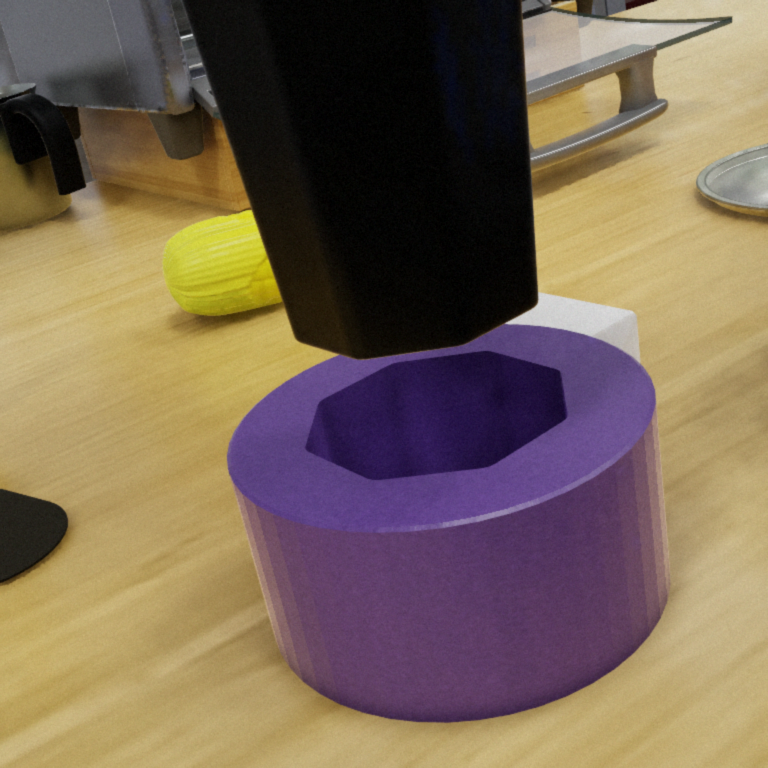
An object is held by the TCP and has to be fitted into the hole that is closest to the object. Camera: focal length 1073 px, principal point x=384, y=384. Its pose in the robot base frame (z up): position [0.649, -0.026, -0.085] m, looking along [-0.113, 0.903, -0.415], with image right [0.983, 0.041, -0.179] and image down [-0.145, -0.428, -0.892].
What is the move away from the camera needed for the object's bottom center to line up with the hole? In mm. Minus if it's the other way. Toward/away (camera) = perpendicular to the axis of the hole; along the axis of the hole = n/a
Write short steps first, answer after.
Bottom at x=417, y=307, hole at x=435, y=409
Gap along the axis ≈ 31.8 mm
Pushed straight in, it lands at x=441, y=439
Its miss has a component of 30.5 px towards the camera
Scale that way ≈ 1.99 px/mm
Offset = 30.5 / 1.99 = 15.3 mm
So: 15.3
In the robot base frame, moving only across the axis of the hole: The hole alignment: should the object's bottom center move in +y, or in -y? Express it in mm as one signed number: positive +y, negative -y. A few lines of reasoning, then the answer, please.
Move right ≈ -0.1 mm, along [1.00, 0.08, 0.00]
Move away from the camera ≈ 15.3 mm, along [-0.08, 1.00, 0.00]
y: -0.1 × 0.08 + 15.3 × 1.0 = 15.3 mm
So: 15.3
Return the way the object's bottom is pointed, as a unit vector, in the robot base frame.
[0.01, -0.01, -1.00]
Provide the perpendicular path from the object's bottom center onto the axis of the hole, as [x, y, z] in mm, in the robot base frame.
[-1.3, 15.3, 0.0]
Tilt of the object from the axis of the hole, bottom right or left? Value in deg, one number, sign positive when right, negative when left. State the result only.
1
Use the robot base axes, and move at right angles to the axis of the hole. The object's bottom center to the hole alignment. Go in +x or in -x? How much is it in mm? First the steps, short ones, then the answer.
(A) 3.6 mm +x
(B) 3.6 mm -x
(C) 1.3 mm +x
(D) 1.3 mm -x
Move right ≈ -0.1 mm, along [1.00, 0.08, 0.00]
Move away from the camera ≈ 15.3 mm, along [-0.08, 1.00, 0.00]
x: -0.1 × 1.0 + 15.3 × -0.08 = -1.3 mm
So: D
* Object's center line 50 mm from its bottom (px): x=372, y=67
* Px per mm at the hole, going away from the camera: 1.9
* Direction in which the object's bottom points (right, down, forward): [0.19, 0.90, 0.40]
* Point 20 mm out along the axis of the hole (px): x=421, y=331
